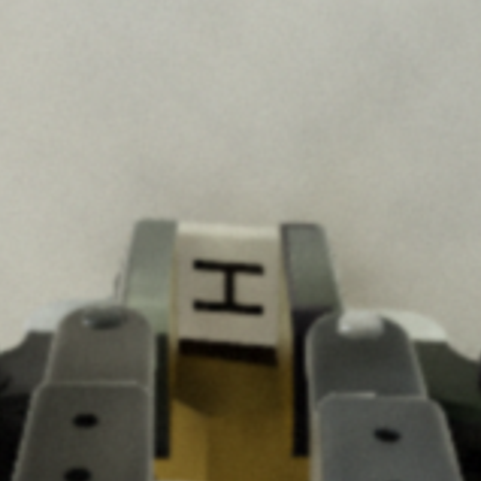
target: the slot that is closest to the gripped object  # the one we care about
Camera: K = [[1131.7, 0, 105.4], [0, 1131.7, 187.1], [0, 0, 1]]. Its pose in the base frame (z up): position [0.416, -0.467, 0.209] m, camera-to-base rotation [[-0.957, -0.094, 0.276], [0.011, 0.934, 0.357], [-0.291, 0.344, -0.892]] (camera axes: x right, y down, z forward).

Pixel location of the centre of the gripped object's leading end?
(231, 337)
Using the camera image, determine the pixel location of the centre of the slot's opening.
(235, 349)
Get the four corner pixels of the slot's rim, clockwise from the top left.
(176, 331), (304, 348), (298, 369), (166, 350)
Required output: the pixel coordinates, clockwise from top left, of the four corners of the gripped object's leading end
(177, 326), (291, 336), (288, 349), (171, 339)
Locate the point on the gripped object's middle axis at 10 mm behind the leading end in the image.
(232, 281)
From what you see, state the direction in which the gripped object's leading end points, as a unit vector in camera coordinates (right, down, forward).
[0.03, 0.94, 0.34]
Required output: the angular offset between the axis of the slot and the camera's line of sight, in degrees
61
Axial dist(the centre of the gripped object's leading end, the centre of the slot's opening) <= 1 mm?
Yes
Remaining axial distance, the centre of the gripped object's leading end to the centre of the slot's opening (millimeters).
0.5 mm
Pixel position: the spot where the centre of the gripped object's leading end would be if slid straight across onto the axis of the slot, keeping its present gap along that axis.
(235, 346)
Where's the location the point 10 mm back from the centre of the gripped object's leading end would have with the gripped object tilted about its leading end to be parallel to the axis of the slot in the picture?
(233, 281)
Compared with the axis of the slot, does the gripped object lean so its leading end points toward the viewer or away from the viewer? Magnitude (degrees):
1° toward
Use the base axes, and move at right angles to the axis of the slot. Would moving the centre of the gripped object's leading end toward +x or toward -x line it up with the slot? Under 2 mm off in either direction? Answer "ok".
ok
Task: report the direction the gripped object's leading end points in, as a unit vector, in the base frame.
[-0.02, 1.00, 0.01]
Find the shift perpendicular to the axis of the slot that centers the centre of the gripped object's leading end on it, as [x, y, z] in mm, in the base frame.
[-1.2, 0.0, 2.8]
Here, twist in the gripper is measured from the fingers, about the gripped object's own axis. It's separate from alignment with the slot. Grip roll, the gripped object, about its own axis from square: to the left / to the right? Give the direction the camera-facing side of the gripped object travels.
Left
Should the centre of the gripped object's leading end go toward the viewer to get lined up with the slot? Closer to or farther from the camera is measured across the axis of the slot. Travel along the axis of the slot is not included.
Yes
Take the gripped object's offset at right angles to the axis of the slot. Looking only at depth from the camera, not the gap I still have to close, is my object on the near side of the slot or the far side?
It's on the far side.
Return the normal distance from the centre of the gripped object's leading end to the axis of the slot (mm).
3.0
